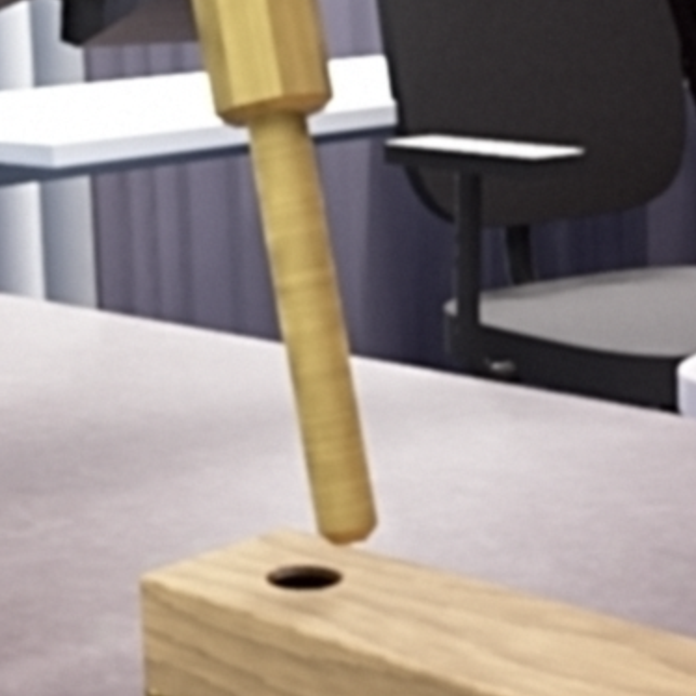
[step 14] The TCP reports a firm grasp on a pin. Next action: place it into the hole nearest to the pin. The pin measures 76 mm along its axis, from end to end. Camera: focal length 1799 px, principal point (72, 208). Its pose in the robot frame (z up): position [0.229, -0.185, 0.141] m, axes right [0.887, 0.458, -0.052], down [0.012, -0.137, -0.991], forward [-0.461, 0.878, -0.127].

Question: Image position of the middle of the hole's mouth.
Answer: (304, 577)

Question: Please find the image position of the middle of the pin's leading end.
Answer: (350, 543)

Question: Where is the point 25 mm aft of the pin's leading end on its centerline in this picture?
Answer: (305, 286)

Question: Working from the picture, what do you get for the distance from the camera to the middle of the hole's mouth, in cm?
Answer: 18.6 cm

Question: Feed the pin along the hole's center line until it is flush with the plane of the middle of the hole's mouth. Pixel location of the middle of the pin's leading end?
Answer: (352, 601)

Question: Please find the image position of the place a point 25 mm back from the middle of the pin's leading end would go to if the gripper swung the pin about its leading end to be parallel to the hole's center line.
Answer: (341, 286)

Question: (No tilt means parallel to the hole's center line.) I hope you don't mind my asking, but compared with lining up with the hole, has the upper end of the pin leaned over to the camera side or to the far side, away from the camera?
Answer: Far side

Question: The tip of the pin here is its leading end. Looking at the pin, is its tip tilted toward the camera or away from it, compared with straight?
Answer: toward

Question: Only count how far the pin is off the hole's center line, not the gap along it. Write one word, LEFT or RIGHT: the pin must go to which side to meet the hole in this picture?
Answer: LEFT

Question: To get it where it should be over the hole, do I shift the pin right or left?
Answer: left

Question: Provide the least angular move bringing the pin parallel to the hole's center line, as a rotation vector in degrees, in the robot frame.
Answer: [10, 12, 0]

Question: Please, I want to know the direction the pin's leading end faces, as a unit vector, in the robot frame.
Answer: [0.21, -0.17, -0.96]

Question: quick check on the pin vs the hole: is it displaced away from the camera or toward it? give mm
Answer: toward the camera, 7.2 mm

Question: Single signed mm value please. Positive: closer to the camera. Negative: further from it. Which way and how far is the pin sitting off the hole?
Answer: 7.2

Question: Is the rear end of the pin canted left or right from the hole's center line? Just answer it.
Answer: left

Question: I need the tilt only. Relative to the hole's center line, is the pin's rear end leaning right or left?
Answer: left

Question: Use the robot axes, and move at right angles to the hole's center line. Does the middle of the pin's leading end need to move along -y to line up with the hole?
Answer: no
